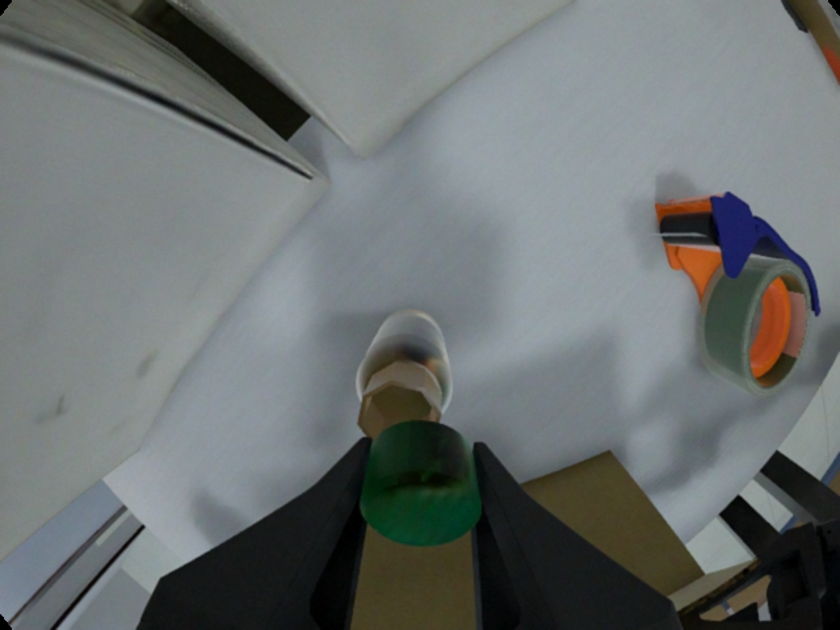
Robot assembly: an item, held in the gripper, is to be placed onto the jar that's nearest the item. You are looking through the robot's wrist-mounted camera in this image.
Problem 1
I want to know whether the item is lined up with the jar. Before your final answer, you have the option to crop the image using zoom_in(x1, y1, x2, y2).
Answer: zoom_in(270, 330, 520, 580)
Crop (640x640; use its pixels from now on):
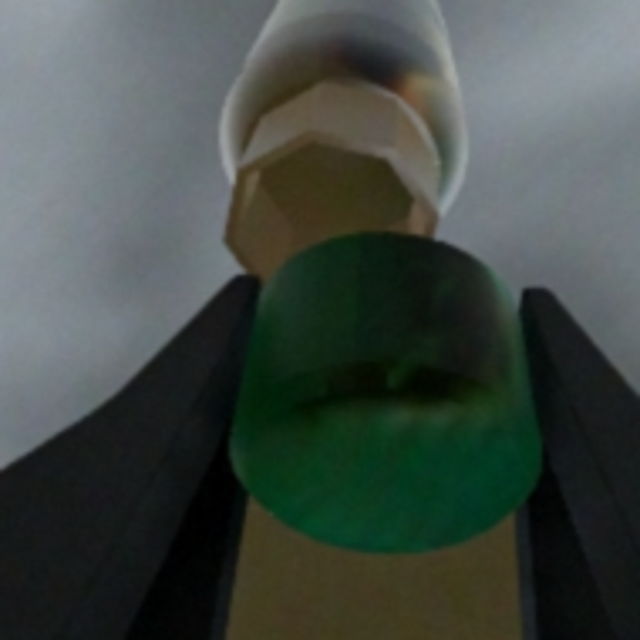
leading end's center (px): (387, 334)
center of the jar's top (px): (329, 231)
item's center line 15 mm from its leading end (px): (383, 425)
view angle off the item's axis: 42°
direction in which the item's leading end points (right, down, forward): [0.03, -0.32, 0.95]
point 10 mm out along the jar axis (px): (321, 272)
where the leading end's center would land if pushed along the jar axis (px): (389, 305)
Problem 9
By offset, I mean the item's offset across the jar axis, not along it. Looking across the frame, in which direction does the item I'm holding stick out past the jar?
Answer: To the right.
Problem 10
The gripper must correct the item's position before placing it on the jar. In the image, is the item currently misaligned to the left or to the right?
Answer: To the right
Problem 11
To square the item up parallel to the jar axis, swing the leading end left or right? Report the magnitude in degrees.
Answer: 1° right
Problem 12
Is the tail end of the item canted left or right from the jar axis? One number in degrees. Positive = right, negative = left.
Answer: 1
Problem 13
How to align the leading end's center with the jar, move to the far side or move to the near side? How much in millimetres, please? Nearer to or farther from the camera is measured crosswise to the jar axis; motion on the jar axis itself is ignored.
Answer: 10 mm to the near side
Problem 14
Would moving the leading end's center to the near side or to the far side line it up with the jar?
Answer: near side
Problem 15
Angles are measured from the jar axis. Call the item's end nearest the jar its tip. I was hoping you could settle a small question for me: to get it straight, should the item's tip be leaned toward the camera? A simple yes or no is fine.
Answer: No
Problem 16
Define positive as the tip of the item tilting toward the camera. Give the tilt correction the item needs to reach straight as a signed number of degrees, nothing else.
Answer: -8
